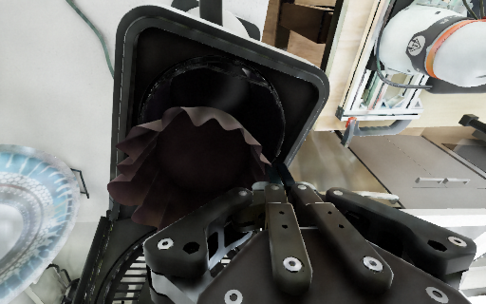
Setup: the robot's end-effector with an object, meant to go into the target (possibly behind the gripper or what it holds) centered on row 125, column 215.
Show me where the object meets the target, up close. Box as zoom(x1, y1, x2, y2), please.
zoom(80, 0, 360, 280)
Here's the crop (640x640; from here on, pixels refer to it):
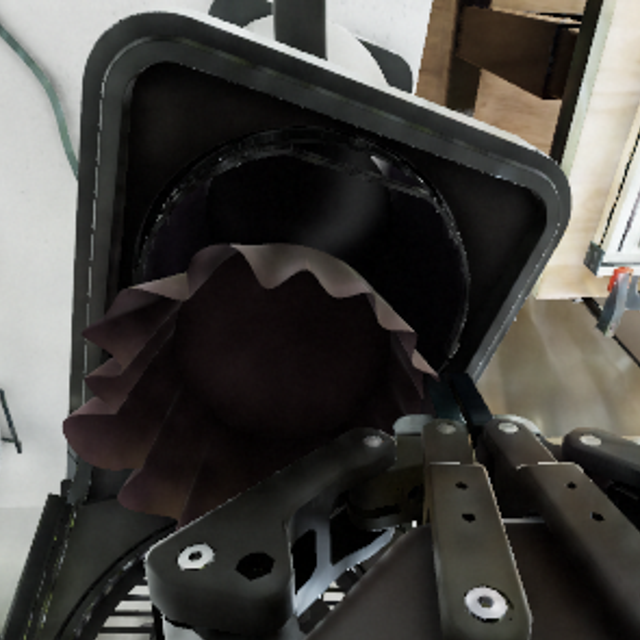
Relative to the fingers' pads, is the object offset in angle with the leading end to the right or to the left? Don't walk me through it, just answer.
Left
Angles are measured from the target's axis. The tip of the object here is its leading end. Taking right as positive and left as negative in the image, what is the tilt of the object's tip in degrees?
2°
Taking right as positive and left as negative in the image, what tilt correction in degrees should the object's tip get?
-2°
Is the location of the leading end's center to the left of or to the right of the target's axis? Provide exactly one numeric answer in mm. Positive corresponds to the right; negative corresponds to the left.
-12.1
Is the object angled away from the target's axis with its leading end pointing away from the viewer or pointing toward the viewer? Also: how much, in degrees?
13° away
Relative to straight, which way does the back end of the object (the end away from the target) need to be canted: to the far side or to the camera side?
Far side
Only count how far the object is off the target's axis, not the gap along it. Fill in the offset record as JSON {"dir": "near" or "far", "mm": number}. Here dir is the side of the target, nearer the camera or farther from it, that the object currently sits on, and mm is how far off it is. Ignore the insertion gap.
{"dir": "far", "mm": 17.0}
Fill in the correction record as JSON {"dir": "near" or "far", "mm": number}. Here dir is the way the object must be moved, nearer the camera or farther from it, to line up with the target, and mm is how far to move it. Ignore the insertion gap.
{"dir": "near", "mm": 17.0}
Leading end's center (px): (285, 349)
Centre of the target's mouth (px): (310, 286)
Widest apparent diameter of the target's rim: 310 px
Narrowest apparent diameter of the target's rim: 271 px
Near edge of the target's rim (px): (305, 124)
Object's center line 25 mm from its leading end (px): (281, 376)
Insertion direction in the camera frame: [-0.14, -0.59, 0.79]
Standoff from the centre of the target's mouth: 23.2 mm
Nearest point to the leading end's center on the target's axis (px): (312, 315)
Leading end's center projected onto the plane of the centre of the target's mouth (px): (284, 319)
